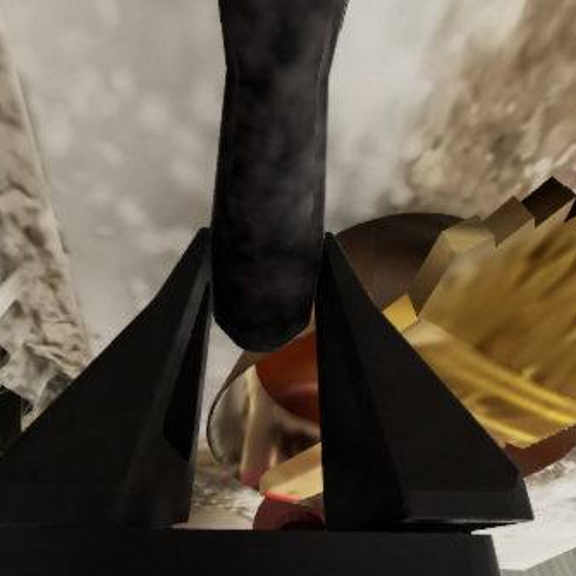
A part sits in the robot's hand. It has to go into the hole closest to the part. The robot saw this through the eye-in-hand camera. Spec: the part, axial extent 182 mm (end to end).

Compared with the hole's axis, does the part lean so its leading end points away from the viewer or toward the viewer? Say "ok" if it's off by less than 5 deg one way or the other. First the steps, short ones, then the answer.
If it were straight, the part would be seen about 41° from end-on
It's seen about 44° from end-on
Its rear end leans 44 - 41 = 3° away from the viewer, so its leading end points toward the viewer
Answer: ok
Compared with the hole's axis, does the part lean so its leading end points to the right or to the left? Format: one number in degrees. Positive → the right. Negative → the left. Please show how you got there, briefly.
Leading end at (260, 342)
50 mm back along its center line: (270, 210)
If it were straight, that would be at (245, 215)
The difference has a component of 24.2 px to the right
At about 3.82 px/mm, that's 24.2 / 3.82 = 6.3 mm
Its rear end leans asin(6.3 / 50) = 7° that way, so its leading end points to the left
Answer: -7
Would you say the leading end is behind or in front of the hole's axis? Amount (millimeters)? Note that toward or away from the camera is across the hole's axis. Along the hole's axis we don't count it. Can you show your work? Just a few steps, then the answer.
Leading end at (260, 342), hole at (299, 529)
Gap along the axis ≈ 188.7 mm
Pushed straight in, it lands at (281, 526)
Its miss has a component of 4.3 px away from the viewer
Scale that way ≈ 1.66 px/mm
Offset = 4.3 / 1.66 = 2.6 mm
Answer: behind, 2.6 mm
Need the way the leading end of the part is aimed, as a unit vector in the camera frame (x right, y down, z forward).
[-0.07, 0.77, 0.63]
